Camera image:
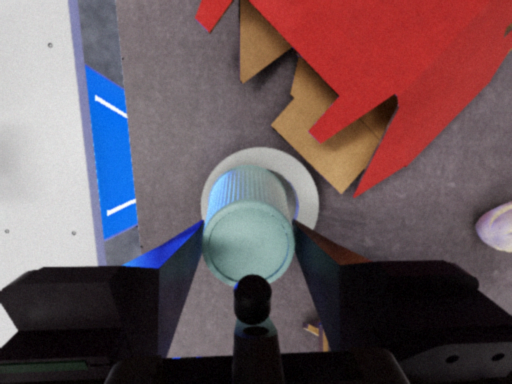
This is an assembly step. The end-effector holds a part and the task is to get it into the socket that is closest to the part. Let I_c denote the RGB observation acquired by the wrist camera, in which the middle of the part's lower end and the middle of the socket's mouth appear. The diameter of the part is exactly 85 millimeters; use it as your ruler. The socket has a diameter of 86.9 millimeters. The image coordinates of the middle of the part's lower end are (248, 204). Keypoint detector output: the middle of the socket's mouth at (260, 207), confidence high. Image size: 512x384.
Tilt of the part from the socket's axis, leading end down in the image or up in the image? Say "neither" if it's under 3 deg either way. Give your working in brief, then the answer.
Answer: Leading end at (248, 204)
50 mm back along its center line: (248, 217)
If it were straight, that would be at (247, 214)
The difference has a component of 3.7 px down in the image
At about 1.15 px/mm, that's 3.7 / 1.15 = 3.2 mm
Its rear end leans asin(3.2 / 50) = 4° that way, so its leading end points up in the image
Answer: Up
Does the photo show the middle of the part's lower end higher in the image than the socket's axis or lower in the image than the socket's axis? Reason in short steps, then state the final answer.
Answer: Leading end at (248, 204), socket at (260, 207)
Gap along the axis ≈ 5.2 mm
Pushed straight in, it lands at (248, 203)
Its miss has a component of 4.3 px up in the image
Scale that way ≈ 0.88 px/mm
Offset = 4.3 / 0.88 = 4.9 mm
Answer: Higher
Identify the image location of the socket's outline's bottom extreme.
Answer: (260, 244)
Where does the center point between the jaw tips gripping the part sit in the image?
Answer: (248, 228)
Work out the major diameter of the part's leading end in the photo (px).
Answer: 78
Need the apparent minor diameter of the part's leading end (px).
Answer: 75
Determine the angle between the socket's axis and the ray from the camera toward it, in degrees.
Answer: 11
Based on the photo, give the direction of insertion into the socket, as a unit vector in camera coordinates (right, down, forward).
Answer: [-0.04, -0.11, 0.99]
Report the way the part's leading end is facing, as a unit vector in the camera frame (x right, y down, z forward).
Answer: [-0.04, -0.18, 0.98]
